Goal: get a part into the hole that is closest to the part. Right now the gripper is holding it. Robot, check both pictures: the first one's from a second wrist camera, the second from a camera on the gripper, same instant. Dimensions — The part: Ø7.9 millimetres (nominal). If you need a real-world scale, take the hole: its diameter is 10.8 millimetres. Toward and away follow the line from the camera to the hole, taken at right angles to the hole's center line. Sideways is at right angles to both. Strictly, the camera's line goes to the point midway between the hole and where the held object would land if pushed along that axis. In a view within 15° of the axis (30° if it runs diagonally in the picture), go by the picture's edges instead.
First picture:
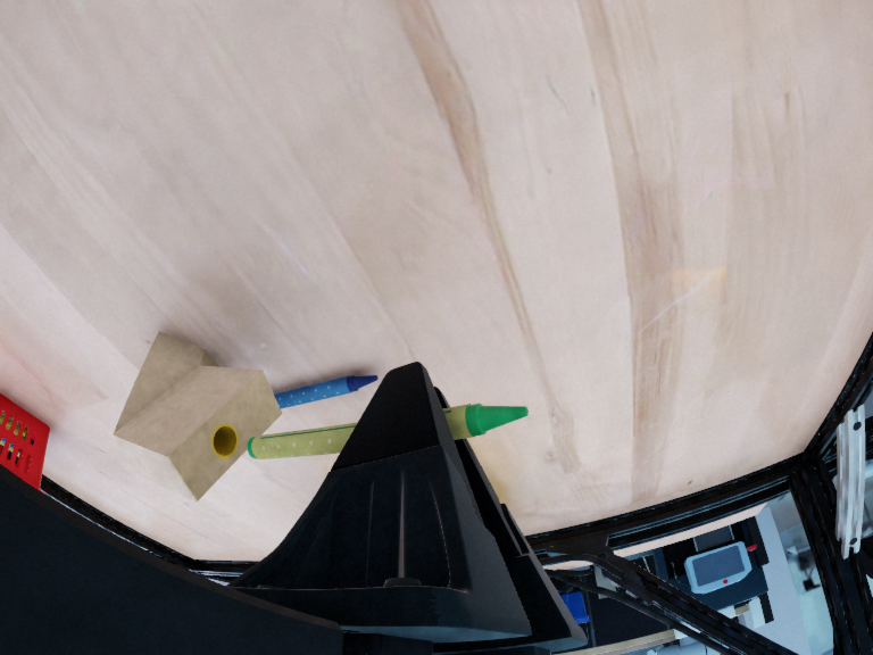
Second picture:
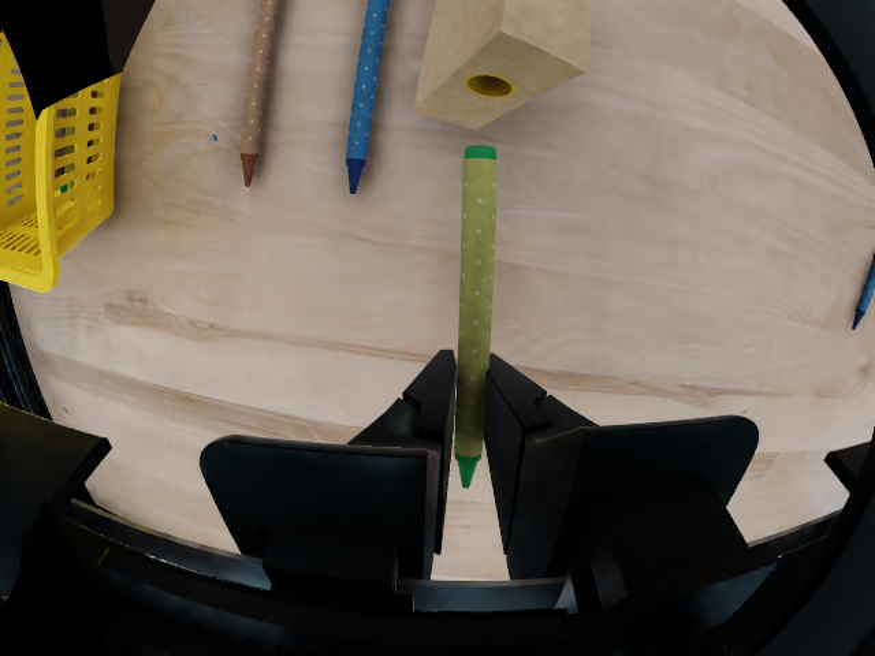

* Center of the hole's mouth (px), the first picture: [225, 441]
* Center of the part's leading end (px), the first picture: [255, 447]
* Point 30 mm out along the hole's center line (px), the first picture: [283, 454]
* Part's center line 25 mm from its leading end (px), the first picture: [307, 442]
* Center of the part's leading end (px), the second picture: [480, 147]
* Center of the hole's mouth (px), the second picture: [489, 86]
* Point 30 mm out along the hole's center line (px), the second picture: [471, 203]
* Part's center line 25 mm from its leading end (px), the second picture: [477, 254]
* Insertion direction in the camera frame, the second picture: [0.16, -0.98, -0.13]
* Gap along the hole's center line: 17 mm
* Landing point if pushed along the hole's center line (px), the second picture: [489, 86]
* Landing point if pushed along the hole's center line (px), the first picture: [225, 440]
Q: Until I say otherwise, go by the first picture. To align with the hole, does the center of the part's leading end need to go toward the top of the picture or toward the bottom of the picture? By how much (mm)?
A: 0 mm
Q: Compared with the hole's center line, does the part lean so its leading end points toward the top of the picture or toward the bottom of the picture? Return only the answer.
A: Down
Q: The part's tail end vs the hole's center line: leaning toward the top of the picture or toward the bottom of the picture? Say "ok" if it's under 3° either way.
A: Up
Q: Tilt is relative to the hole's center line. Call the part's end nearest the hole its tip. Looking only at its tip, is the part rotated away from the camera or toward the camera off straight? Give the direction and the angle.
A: Away from the camera, 4°
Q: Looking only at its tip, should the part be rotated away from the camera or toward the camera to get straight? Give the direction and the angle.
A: Toward the camera, 4°
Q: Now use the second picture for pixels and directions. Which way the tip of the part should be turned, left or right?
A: It should be turned to the right.
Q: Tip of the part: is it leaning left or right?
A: Left.
